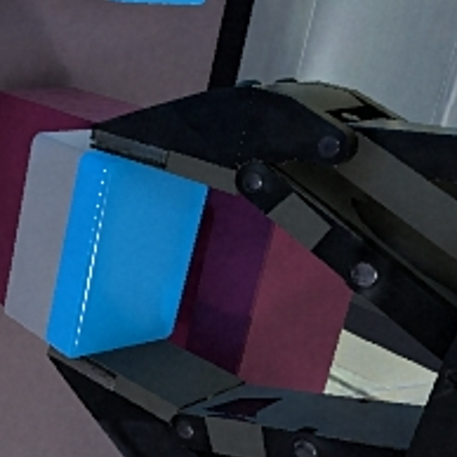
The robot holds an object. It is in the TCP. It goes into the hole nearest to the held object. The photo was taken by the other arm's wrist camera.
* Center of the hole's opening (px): (155, 281)
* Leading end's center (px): (154, 230)
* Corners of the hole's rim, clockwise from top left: (135, 177), (216, 207), (175, 388), (104, 342)
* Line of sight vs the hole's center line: 46 degrees
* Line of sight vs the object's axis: 42 degrees
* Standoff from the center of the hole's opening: 9.3 mm
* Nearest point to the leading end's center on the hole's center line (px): (130, 284)
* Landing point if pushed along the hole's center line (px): (180, 228)

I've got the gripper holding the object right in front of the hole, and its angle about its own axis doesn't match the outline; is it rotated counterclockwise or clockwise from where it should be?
It's rotated 2° clockwise from where it should be.

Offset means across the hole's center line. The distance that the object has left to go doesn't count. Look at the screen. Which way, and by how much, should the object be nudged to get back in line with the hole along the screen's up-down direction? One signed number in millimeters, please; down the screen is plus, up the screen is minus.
+13.7 mm

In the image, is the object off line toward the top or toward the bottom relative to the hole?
Toward the top

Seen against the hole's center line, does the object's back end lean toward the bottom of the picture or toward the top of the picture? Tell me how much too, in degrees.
1 degree down

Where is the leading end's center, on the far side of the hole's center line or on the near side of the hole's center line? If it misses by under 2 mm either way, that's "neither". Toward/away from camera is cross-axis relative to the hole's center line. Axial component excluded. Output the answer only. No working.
Near side

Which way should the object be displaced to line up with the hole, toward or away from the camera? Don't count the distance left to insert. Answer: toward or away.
away

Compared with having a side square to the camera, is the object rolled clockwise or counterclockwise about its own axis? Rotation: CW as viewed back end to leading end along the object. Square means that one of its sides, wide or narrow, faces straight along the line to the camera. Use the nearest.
Clockwise

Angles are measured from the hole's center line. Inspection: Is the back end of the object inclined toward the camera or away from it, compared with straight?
The back end is inclined 3° toward the camera.
